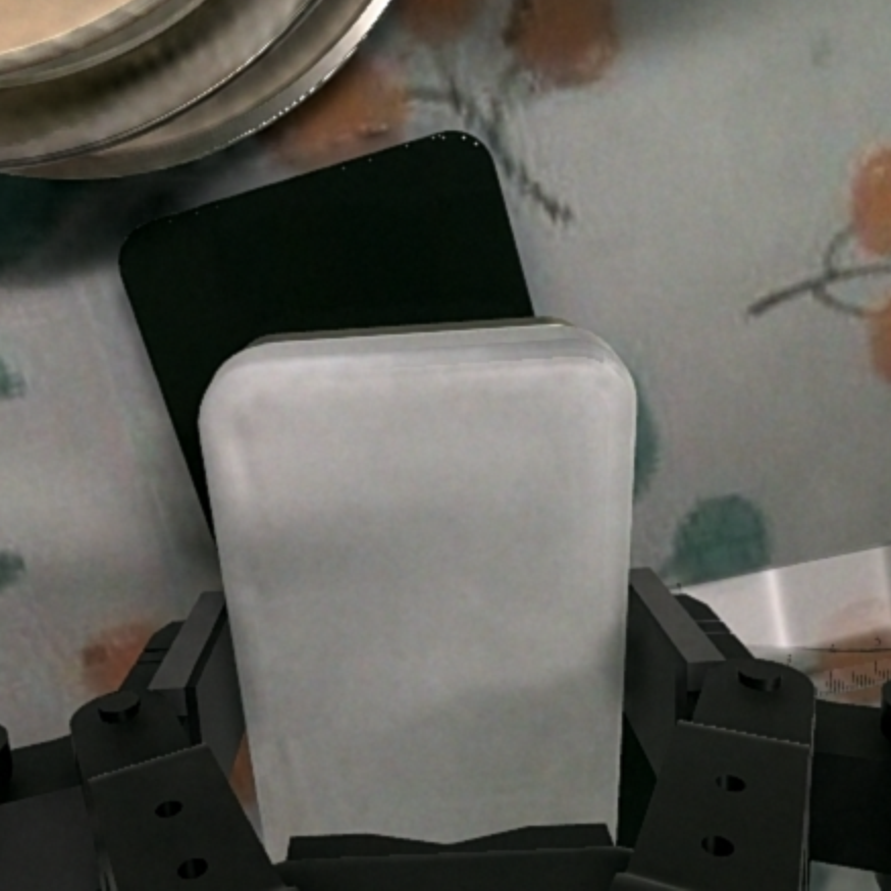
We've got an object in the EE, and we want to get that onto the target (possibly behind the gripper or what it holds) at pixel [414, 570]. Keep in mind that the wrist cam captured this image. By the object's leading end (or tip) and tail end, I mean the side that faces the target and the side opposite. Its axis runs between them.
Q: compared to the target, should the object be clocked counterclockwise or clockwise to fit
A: counterclockwise

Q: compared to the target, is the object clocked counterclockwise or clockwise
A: clockwise

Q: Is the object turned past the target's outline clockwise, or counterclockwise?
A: clockwise

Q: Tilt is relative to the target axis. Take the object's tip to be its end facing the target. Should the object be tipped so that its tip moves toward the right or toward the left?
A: Its tip should move toward the left.

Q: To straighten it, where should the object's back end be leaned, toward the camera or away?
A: It should be leaned toward the camera.

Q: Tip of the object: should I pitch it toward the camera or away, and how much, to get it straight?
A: Away, 11°
